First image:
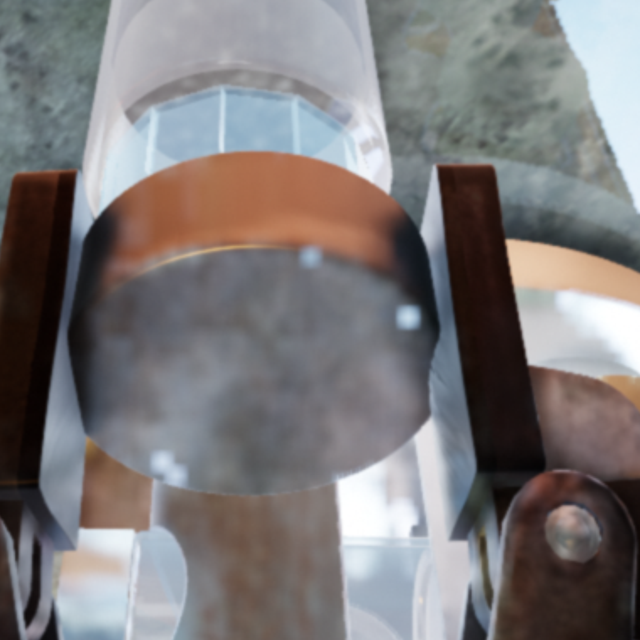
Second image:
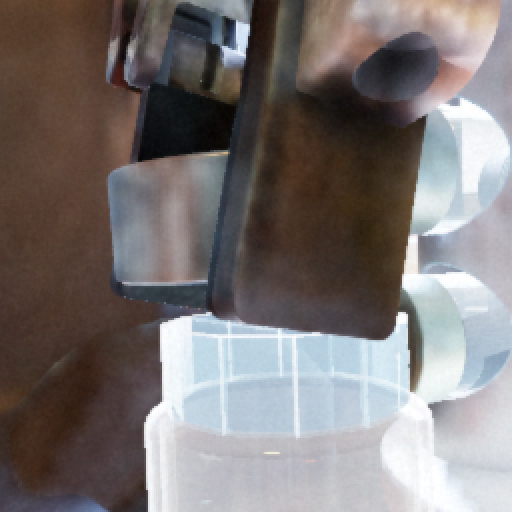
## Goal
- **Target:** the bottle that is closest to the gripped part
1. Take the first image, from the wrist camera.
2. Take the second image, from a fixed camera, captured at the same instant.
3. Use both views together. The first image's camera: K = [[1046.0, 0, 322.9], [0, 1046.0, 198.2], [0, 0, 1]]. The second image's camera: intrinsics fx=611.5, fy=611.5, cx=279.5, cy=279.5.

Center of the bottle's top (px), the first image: x=238, y=258
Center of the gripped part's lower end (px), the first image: x=254, y=287
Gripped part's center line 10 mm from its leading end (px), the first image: x=255, y=349
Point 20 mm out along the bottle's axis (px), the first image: x=237, y=384
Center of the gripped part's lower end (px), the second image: x=262, y=271
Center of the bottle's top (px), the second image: x=284, y=319
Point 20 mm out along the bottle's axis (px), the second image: x=279, y=185
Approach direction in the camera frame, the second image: [0.04, 1.00, 0.05]
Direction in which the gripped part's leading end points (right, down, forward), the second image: [0.07, 1.00, 0.07]
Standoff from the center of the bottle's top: 7 mm
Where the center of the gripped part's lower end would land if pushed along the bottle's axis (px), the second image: x=264, y=319
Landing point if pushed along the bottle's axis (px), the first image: x=254, y=245

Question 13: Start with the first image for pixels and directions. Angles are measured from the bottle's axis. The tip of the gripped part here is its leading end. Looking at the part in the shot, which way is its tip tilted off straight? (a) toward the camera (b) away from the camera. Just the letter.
b

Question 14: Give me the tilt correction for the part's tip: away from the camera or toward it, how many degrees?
Toward the camera, 2°

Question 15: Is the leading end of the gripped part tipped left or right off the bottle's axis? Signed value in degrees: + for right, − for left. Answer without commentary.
0

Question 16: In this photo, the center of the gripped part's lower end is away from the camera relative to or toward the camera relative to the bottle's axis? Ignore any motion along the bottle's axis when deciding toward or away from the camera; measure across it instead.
Toward

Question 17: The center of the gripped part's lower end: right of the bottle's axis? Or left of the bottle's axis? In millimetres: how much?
2 mm right

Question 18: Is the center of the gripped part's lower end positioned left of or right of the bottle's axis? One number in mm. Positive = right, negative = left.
2

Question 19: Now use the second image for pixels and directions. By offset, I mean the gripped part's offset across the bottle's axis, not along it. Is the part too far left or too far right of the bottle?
left

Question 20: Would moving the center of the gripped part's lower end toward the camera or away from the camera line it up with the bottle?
Toward
